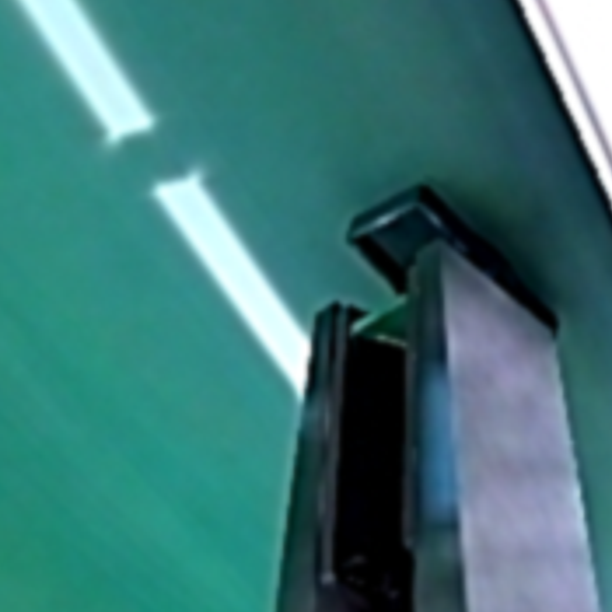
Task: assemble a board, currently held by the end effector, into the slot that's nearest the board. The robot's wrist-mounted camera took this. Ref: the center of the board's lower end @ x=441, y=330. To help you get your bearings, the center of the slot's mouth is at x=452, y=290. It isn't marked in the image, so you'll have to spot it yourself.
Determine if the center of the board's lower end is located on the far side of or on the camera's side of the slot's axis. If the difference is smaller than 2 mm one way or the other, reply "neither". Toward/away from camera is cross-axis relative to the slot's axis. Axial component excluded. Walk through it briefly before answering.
Leading end at x=441, y=330, slot at x=452, y=290
Gap along the axis ≈ 8.2 mm
Pushed straight in, it lands at x=452, y=289
Its miss has a component of 1.4 px towards the camera
Scale that way ≈ 4.55 px/mm
Offset = 1.4 / 4.55 = 0.3 mm
So: neither
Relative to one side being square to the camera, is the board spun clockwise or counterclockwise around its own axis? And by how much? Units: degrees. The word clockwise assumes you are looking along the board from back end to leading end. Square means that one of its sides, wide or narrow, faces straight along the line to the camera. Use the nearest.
Counterclockwise, 32 deg
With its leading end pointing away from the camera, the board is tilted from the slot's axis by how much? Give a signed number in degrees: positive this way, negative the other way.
-13
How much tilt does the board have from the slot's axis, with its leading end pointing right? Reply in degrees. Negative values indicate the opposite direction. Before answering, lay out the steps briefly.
Leading end at x=441, y=330
10 mm back along its center line: x=459, y=393
If it were straight, that would be at x=426, y=383
The difference has a component of 34.6 px right
At about 7.27 px/mm, that's 34.6 / 7.27 = 4.8 mm
Its back end leans asin(4.8 / 10) = 29° that way, so its leading end points left
So: -29
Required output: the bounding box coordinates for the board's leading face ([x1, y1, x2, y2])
[347, 291, 526, 363]
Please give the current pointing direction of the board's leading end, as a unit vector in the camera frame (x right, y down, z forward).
[-0.28, -0.81, 0.52]
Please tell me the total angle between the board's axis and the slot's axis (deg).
31 deg
